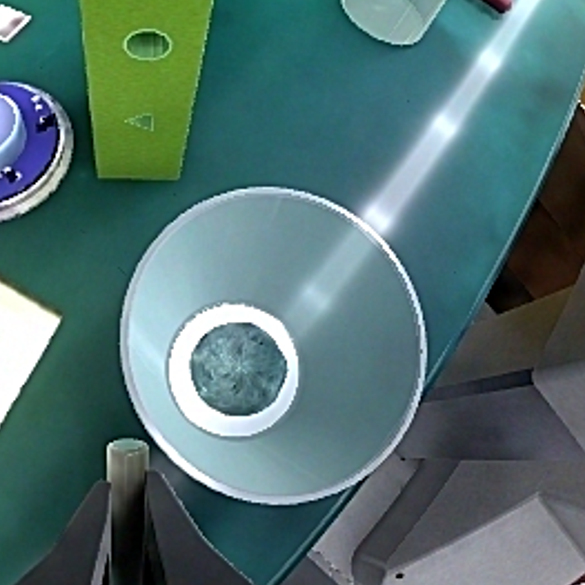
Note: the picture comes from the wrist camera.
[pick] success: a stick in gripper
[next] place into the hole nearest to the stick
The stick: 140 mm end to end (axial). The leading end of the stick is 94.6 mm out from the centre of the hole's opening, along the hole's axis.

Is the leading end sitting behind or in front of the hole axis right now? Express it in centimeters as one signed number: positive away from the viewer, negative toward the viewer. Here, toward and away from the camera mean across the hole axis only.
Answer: 0.5
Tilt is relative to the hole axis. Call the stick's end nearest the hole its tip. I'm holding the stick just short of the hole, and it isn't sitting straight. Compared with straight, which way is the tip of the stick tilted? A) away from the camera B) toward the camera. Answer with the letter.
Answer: B
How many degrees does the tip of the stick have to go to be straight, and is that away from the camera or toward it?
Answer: 19°, away from the camera
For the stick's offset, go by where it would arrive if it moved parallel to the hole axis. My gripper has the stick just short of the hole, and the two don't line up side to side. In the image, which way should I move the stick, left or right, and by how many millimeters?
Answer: Right, 3 mm
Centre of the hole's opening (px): [147, 45]
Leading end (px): [128, 444]
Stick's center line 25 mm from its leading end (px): [127, 550]
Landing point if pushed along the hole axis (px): [136, 57]
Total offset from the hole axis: 0.6 cm
